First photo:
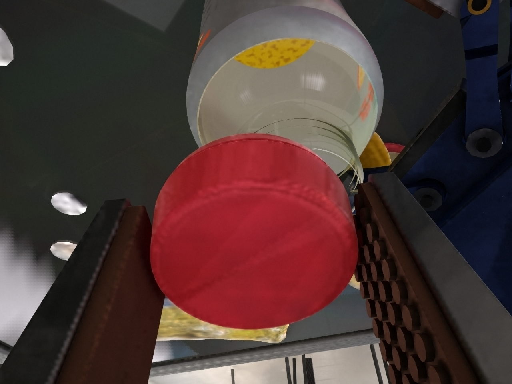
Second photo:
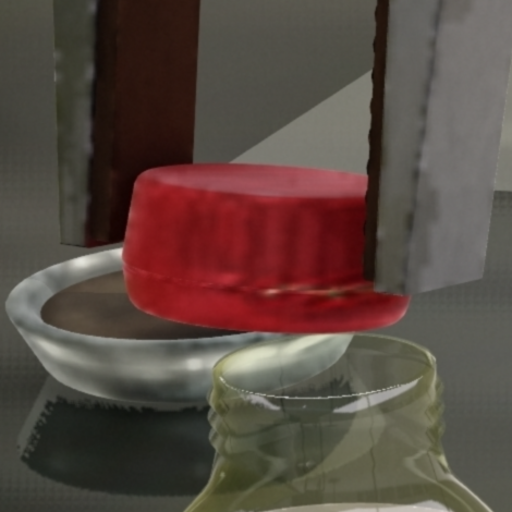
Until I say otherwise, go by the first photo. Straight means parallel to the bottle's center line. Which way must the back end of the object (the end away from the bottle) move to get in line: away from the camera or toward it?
Away from the camera
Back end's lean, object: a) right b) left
a
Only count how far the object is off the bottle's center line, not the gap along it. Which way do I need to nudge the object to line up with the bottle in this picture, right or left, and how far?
Right, 10.6 mm
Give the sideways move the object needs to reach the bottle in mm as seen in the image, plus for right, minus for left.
+10.6 mm
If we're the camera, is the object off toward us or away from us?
toward us
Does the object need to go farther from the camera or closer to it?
Farther from the camera, by 3.6 mm.
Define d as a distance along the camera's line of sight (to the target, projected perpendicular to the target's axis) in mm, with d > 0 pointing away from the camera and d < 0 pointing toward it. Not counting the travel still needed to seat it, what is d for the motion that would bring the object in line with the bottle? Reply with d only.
3.6
